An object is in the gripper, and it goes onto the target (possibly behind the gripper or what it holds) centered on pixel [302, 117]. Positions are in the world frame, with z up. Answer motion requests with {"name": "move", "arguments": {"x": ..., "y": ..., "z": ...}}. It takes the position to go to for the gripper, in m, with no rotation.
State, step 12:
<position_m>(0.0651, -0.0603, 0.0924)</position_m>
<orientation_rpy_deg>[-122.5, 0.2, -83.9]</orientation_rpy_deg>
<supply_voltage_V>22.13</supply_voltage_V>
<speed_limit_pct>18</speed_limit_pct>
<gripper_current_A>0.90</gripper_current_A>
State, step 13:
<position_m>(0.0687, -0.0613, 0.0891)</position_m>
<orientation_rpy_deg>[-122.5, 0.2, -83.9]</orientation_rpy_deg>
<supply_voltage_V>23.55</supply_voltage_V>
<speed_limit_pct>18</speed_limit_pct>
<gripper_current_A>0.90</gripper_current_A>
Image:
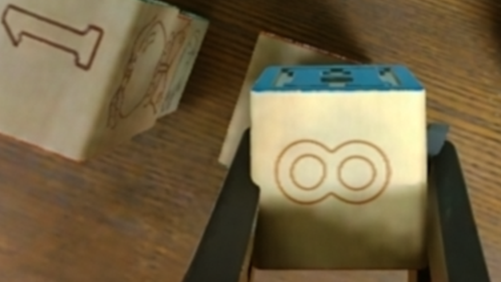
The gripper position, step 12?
(0.0651, -0.0603, 0.0924)

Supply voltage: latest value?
23.55 V

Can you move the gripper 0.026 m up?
{"name": "move", "arguments": {"x": 0.0687, "y": -0.0613, "z": 0.1151}}
